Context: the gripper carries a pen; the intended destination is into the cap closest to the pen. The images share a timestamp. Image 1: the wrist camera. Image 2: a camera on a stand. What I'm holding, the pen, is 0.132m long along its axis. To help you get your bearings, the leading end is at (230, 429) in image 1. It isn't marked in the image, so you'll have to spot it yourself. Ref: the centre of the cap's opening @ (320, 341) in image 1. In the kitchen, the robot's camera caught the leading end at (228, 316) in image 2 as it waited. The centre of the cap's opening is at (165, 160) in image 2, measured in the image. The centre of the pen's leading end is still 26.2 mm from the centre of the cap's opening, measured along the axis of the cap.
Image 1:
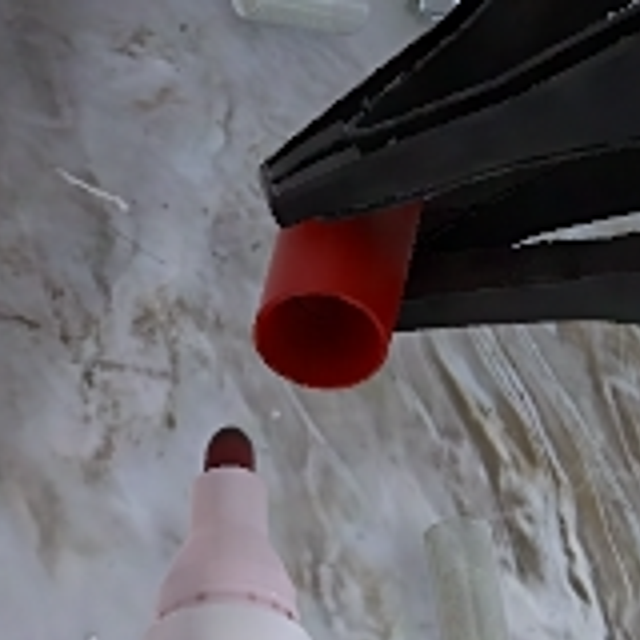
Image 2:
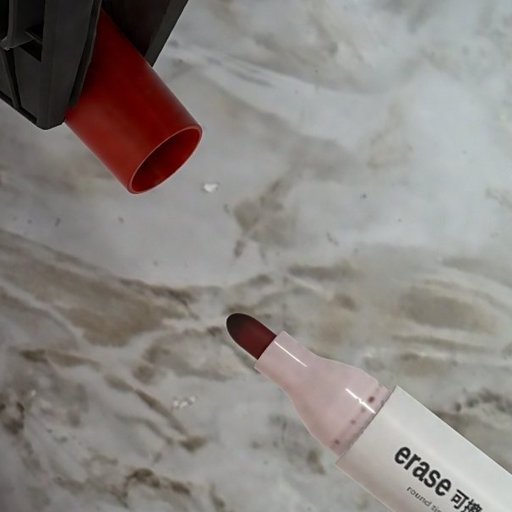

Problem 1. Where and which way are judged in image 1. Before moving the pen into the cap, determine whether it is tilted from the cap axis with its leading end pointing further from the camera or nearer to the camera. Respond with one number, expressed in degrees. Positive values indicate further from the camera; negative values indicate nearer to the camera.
-4
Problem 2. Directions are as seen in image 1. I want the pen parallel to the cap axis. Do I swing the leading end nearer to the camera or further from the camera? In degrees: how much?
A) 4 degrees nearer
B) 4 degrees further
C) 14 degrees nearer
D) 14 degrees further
B
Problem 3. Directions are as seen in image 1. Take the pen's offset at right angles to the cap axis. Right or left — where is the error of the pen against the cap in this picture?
Left
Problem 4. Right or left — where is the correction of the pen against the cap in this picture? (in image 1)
Right
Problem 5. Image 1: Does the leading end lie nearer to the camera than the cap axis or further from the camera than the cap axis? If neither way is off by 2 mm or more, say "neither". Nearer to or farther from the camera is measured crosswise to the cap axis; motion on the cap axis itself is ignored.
nearer
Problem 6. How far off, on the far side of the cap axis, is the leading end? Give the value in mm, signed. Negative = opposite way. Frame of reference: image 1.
-7.2
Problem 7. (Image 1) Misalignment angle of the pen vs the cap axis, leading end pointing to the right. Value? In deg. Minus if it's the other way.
-10
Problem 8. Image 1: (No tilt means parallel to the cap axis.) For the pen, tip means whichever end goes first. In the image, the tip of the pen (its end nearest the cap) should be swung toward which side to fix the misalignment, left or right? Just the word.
right
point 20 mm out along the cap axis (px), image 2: (247, 254)
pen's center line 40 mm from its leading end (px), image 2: (434, 479)
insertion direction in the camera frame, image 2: [-0.65, -0.76, 0.04]
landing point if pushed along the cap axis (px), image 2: (117, 189)
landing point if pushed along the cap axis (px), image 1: (273, 280)
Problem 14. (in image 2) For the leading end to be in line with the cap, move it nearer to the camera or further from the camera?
further
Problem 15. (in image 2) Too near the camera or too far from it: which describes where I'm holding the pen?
Too near the camera.
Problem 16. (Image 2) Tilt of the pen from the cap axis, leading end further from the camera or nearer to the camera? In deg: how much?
nearer, 1 degree
